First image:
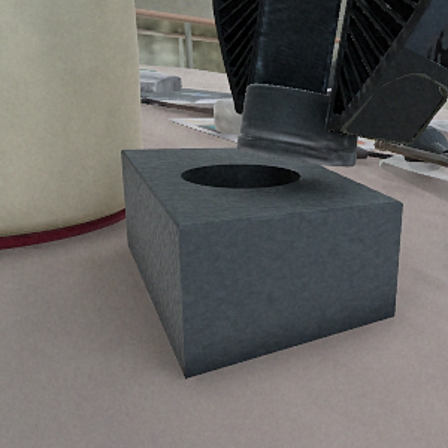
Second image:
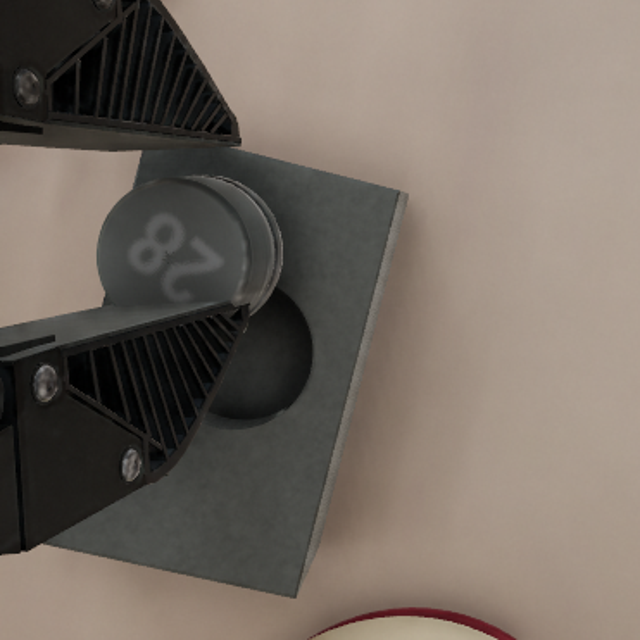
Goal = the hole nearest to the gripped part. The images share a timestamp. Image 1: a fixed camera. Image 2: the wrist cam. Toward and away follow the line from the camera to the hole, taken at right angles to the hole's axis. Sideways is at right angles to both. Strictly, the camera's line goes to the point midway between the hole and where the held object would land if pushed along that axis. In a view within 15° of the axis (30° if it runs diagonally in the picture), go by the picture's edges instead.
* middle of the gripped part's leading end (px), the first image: (298, 158)
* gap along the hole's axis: 9 mm
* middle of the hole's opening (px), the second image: (234, 352)
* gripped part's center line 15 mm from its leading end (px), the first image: (305, 102)
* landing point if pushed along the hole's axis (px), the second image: (219, 250)
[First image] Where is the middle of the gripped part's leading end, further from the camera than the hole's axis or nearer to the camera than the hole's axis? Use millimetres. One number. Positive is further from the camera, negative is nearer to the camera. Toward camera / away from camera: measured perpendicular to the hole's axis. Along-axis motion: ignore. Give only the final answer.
-16
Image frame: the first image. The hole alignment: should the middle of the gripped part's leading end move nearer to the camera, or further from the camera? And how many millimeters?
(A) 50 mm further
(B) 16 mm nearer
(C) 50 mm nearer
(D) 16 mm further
D
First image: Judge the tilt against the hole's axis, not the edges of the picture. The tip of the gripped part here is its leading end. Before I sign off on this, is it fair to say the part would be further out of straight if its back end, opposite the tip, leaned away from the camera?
Yes
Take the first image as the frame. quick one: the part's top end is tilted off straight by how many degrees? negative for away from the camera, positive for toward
-6°
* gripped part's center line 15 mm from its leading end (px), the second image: (175, 256)
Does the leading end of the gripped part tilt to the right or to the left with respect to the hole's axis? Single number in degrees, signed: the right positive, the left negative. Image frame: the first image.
-6
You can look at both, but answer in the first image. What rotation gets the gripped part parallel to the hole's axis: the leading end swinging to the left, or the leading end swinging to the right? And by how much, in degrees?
right, 6°
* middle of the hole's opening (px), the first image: (243, 175)
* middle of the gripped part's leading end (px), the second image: (209, 251)
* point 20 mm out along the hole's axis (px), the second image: (210, 366)
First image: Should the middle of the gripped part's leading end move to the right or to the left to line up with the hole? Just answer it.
left
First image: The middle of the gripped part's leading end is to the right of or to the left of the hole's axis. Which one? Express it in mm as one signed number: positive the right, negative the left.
14
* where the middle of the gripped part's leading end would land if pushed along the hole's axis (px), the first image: (297, 188)
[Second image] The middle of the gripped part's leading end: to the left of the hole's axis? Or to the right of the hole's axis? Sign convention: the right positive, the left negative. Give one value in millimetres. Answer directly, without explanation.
-3
